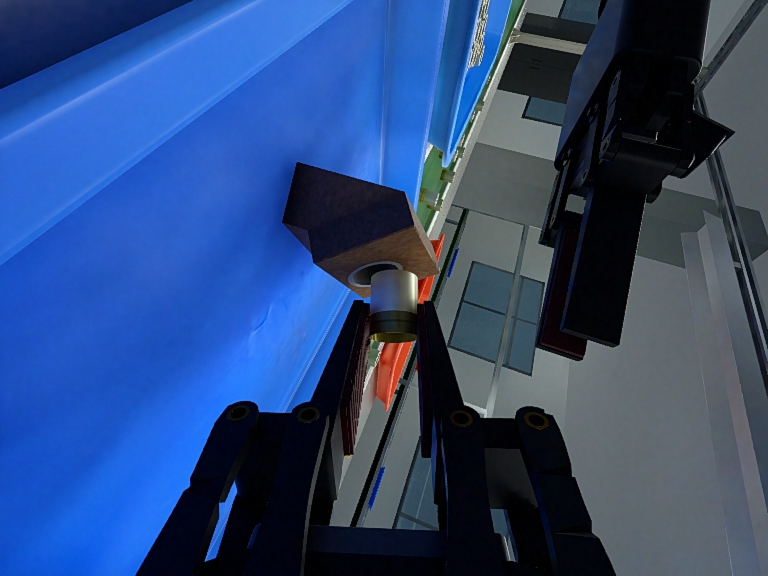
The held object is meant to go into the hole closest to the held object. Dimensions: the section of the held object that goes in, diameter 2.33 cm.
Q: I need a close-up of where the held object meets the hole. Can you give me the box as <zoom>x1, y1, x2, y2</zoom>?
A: <zoom>300, 230, 440, 370</zoom>
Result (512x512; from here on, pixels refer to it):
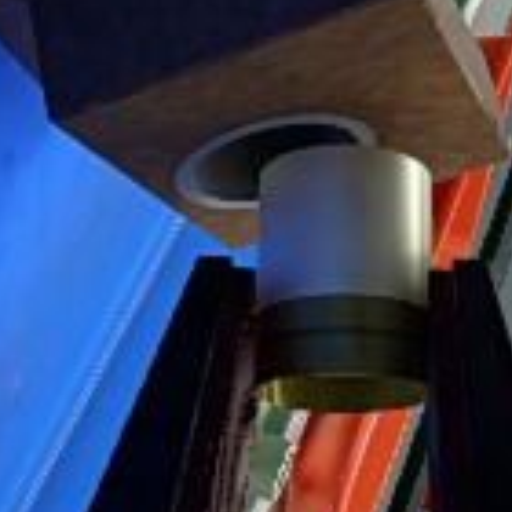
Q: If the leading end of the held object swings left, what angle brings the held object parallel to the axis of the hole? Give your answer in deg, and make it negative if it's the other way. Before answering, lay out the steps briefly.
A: Leading end at (345, 177)
30 mm back along its center line: (345, 394)
If it were straight, that would be at (398, 387)
The difference has a component of 53.5 px left
At about 7.82 px/mm, that's 53.5 / 7.82 = 6.8 mm
Its back end leans asin(6.8 / 30) = 13° that way, so its leading end points right
Final answer: 13
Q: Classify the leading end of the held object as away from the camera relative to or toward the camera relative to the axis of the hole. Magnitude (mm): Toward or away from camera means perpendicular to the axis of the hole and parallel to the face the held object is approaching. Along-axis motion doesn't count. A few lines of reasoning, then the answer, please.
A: Leading end at (345, 177), hole at (276, 164)
Gap along the axis ≈ 6.5 mm
Pushed straight in, it lands at (334, 135)
Its miss has a component of 14.7 px toward the camera
Scale that way ≈ 2.94 px/mm
Offset = 14.7 / 2.94 = 5.0 mm
Final answer: 5.0 mm toward
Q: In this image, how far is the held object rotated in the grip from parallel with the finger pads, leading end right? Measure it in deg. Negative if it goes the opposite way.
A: -1
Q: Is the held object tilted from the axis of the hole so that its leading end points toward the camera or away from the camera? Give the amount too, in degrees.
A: 0 degrees
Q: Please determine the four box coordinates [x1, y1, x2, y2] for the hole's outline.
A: [192, 123, 359, 201]
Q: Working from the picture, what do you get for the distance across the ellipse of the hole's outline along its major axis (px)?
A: 171
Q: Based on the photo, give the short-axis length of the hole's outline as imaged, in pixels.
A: 69
